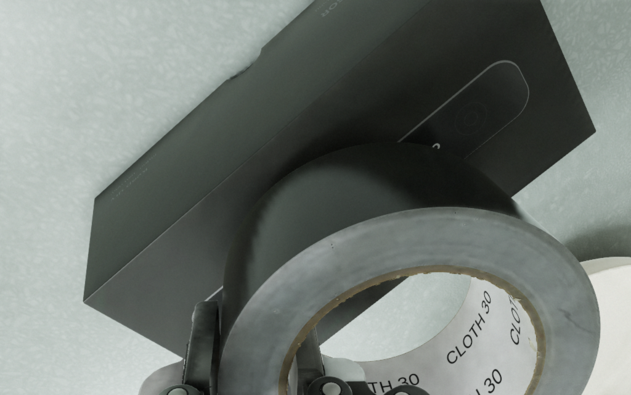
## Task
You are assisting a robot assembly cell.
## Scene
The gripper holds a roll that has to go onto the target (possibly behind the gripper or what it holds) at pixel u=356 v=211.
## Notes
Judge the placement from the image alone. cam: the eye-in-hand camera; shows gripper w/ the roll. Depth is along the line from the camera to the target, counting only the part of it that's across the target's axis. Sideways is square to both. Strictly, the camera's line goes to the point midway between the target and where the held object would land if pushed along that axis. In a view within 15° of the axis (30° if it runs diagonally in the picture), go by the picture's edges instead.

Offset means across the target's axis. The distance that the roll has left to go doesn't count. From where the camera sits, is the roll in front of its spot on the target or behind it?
behind

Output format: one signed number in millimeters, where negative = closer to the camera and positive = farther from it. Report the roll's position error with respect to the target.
15

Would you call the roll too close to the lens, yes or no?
No

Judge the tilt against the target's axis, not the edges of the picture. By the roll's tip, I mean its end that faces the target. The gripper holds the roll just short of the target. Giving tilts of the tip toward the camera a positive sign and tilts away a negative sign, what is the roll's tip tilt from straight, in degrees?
-10°

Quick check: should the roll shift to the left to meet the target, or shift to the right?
It should shift to the right.

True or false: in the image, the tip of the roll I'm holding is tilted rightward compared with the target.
True

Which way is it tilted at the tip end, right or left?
right

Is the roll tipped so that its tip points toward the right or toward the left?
Its tip points toward the right.
